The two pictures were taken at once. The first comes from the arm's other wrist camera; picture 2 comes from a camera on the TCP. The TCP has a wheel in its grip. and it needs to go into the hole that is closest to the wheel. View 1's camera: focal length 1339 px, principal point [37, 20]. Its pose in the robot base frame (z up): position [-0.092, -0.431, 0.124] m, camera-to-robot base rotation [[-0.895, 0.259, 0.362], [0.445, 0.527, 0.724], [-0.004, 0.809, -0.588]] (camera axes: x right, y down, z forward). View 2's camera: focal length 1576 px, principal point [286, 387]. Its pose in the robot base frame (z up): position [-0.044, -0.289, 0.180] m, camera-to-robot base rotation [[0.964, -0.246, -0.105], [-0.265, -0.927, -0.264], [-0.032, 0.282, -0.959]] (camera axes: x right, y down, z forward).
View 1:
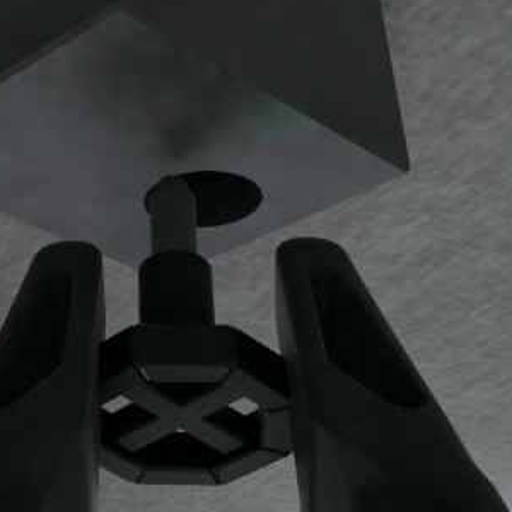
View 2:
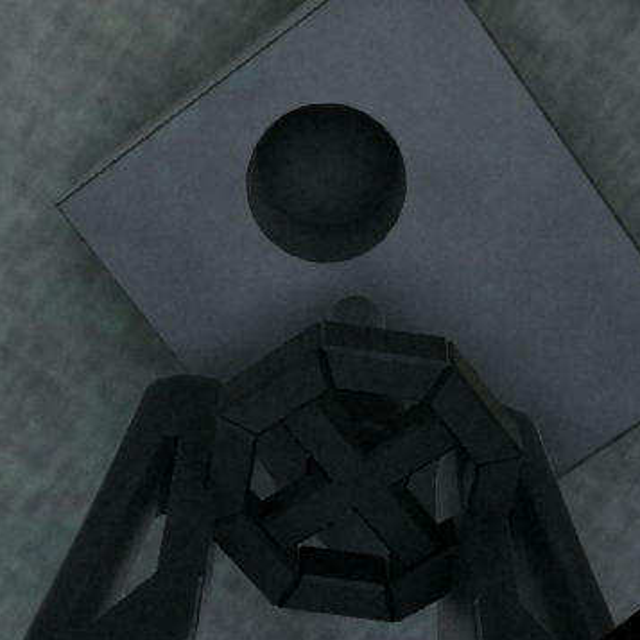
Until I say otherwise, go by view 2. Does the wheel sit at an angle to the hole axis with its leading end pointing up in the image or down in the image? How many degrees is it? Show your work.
Leading end at [355, 308]
20 mm back along its center line: [358, 432]
If it were straight, that would be at [358, 378]
The difference has a component of 56.2 px down in the image
At about 14.07 px/mm, that's 56.2 / 14.07 = 4.0 mm
Its tail end leans asin(4.0 / 20) = 12° that way, so its leading end points up in the image
Answer: 12° up
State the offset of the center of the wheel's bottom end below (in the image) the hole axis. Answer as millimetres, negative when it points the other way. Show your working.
Leading end at [355, 308], hole at [326, 184]
Gap along the axis ≈ 2.7 mm
Pushed straight in, it lands at [355, 301]
Its miss has a component of 116.7 px down in the image
Scale that way ≈ 12.24 px/mm
Offset = 116.7 / 12.24 = 9.5 mm
Answer: 9.5
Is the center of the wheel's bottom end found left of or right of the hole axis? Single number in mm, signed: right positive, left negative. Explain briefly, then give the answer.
Leading end at [355, 308], hole at [326, 184]
Gap along the axis ≈ 2.7 mm
Pushed straight in, it lands at [355, 301]
Its miss has a component of 30.5 px right
Scale that way ≈ 12.43 px/mm
Offset = 30.5 / 12.43 = 2.5 mm
Answer: 2.5
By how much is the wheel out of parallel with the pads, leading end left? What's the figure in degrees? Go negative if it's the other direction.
0
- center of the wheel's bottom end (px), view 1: [171, 181]
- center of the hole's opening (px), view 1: [202, 200]
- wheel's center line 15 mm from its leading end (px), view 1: [176, 305]
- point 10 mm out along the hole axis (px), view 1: [209, 285]
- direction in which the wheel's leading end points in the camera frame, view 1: [0.04, -0.68, 0.73]
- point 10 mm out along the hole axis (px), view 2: [325, 205]
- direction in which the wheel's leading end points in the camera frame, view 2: [0.03, -0.47, 0.88]
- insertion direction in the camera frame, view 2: [0.03, -0.28, 0.96]
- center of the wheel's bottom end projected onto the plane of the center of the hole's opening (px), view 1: [170, 158]
